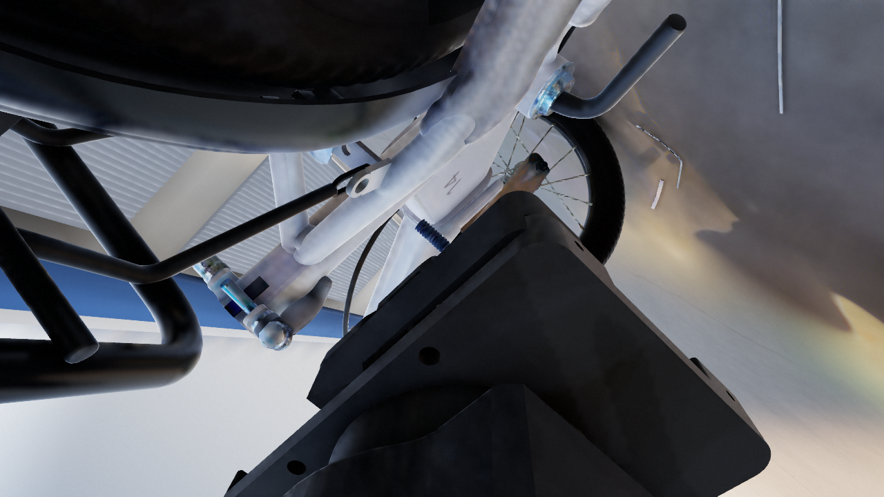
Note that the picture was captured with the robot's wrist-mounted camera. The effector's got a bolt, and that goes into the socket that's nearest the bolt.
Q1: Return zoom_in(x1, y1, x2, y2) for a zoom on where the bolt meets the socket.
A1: zoom_in(330, 120, 470, 260)
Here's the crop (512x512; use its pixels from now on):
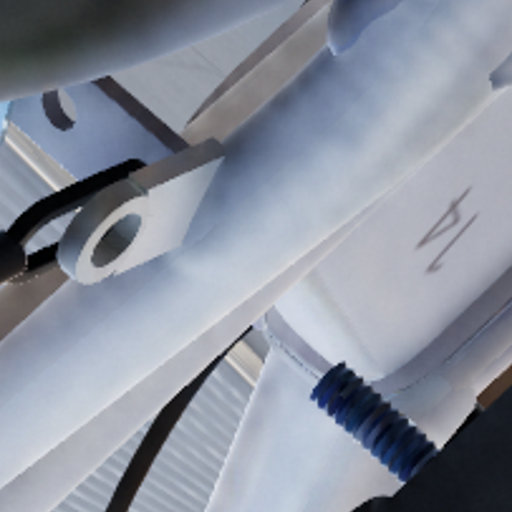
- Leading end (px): (327,381)
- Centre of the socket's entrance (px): (116,240)
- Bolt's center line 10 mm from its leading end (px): (395,442)
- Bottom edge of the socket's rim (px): (93,265)
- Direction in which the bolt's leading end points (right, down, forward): [-0.73, -0.66, 0.18]
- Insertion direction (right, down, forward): [-0.72, -0.66, 0.20]
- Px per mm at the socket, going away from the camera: 3.7
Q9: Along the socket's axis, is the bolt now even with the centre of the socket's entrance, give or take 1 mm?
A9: No
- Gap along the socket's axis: 25.8 mm
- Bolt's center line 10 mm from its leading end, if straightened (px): (394,443)
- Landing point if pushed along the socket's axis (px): (160,228)
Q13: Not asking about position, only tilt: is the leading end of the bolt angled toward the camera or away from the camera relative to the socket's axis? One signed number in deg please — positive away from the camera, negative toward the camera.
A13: -1
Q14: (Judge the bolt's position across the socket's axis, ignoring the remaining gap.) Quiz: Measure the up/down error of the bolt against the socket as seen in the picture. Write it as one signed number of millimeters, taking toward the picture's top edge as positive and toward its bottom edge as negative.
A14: +4.3 mm
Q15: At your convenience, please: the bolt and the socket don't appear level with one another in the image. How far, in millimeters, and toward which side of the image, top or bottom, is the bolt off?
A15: Toward the top, 4.3 mm
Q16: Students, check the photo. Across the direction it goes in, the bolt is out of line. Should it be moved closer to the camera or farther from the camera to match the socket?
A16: Closer
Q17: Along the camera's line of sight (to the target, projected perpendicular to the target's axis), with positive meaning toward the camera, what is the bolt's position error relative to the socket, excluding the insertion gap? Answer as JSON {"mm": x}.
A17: {"mm": -6.7}
